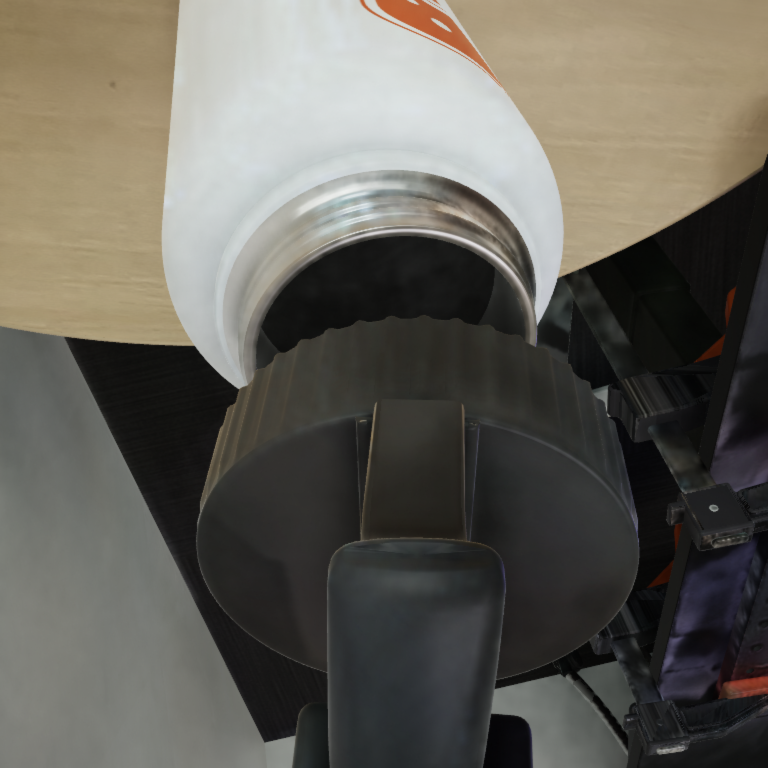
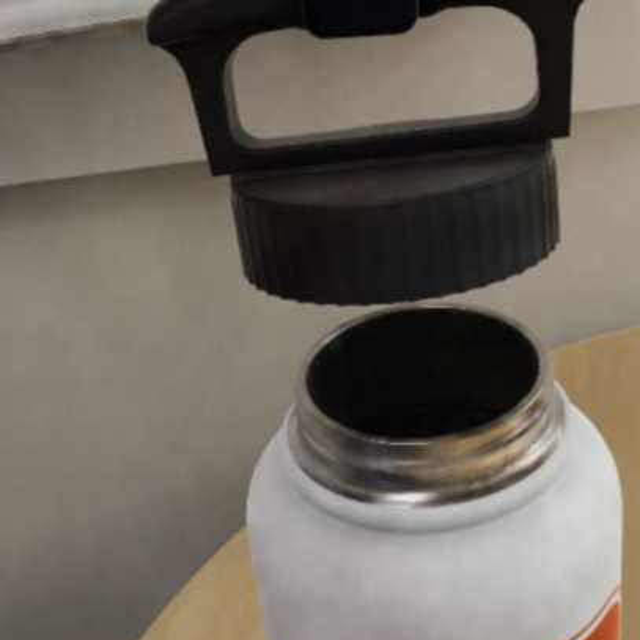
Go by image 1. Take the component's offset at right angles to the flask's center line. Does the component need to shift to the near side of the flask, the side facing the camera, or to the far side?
near

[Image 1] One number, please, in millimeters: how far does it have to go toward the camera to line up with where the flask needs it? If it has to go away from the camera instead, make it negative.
+2.1 mm

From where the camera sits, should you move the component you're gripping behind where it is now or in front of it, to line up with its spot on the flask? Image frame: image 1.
In front

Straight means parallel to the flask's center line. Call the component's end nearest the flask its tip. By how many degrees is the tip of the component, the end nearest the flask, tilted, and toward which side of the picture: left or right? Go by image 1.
11° to the right

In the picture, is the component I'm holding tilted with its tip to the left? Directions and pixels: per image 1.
No

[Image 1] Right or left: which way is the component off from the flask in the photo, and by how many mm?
Left, 1.0 mm

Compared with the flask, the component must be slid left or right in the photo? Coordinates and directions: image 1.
Right

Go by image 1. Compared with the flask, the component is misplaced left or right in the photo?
Left
